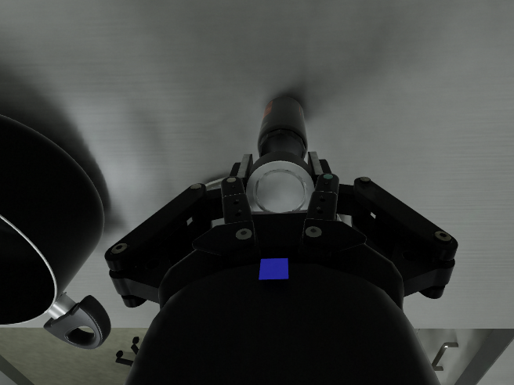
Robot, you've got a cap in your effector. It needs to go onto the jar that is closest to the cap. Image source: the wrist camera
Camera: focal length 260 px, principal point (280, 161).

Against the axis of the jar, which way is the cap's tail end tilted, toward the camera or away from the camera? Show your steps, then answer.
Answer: Leading end at (280, 180)
10 mm back along its center line: (280, 187)
If it were straight, that would be at (280, 189)
The difference has a component of 1.6 px toward the camera
At about 1.29 px/mm, that's 1.6 / 1.29 = 1.2 mm
Its tail end leans asin(1.2 / 10) = 7° that way, so its leading end points away from the camera
Answer: toward

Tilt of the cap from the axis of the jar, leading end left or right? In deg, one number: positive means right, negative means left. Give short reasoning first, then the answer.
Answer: Leading end at (280, 180)
10 mm back along its center line: (280, 187)
If it were straight, that would be at (280, 189)
The difference has a component of 0.2 px right
At about 1.61 px/mm, that's 0.2 / 1.61 = 0.1 mm
Its tail end leans asin(0.1 / 10) = 1° that way, so its leading end points left
Answer: -1
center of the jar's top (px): (282, 154)
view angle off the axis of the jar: 29°
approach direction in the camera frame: [0.02, -0.51, 0.86]
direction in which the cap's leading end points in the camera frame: [0.01, -0.41, 0.91]
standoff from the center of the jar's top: 34.0 mm
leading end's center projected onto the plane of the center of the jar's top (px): (281, 154)
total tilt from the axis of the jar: 7°
